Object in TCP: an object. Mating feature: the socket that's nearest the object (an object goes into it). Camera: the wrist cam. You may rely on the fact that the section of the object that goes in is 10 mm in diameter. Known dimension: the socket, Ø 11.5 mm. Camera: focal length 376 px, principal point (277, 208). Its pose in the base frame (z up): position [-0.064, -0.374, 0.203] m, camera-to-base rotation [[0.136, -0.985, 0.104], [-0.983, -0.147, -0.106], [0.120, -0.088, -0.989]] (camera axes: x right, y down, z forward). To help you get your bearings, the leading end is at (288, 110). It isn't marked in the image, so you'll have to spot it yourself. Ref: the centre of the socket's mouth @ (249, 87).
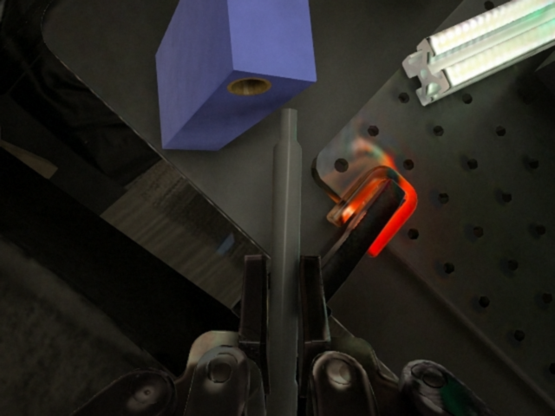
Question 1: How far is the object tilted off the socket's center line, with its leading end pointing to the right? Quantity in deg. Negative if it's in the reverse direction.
7

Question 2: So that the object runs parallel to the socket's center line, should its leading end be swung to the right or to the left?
left

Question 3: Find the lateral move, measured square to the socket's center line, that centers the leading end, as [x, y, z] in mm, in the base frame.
[-3.1, 13.2, 10.8]

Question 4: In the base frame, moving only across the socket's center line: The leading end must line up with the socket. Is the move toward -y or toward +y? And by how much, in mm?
+y, 13.2 mm

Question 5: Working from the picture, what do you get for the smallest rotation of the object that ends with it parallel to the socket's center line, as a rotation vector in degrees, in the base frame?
[-1, 6, 6]

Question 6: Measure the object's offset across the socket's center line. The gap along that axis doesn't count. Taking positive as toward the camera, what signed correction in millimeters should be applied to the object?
+12.5 mm

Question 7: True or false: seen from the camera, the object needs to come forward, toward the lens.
True

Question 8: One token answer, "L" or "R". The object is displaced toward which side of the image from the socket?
R

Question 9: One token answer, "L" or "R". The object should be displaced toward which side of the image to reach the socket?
L

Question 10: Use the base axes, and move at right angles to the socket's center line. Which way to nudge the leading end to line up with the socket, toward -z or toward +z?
+z

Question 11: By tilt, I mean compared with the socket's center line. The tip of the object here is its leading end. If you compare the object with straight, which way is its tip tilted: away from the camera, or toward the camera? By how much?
Toward the camera, 5 degrees

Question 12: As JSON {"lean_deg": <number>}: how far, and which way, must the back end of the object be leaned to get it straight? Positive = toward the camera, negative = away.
{"lean_deg": 5}

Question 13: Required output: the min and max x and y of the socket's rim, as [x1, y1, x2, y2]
[230, 79, 267, 94]

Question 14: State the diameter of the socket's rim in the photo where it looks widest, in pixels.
37 px

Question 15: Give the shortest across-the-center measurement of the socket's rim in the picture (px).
15 px

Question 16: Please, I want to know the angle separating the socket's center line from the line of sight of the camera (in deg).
68°

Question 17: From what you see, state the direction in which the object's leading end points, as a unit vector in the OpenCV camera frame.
[0.02, -1.00, -0.01]

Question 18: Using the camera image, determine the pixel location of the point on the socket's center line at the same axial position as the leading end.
(250, 101)

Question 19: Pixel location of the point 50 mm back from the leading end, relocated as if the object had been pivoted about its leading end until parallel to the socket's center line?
(302, 255)

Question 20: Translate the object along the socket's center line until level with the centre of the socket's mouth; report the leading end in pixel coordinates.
(287, 97)
